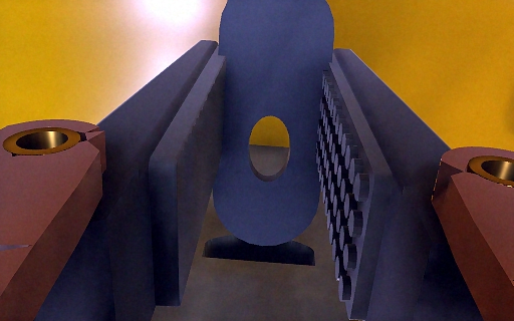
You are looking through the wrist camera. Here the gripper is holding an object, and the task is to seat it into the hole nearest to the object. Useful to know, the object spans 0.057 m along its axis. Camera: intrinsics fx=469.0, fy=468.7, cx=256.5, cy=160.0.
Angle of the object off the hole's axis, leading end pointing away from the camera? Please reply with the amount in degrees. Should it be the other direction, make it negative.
-18
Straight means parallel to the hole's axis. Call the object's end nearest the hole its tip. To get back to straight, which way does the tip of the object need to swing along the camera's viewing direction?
Away from the camera
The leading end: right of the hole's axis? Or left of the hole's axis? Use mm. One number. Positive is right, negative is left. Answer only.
0.7
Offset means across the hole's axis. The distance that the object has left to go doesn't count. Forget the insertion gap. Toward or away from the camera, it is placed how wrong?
Too much toward the camera
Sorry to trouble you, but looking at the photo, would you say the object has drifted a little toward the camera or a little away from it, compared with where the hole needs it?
toward
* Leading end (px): [262, 241]
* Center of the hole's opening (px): [259, 247]
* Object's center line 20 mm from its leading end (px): [268, 154]
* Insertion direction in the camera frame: [-0.05, 0.88, 0.47]
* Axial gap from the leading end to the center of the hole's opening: 9.1 mm
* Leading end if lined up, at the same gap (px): [261, 217]
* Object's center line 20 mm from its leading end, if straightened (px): [268, 163]
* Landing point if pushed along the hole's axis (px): [260, 272]
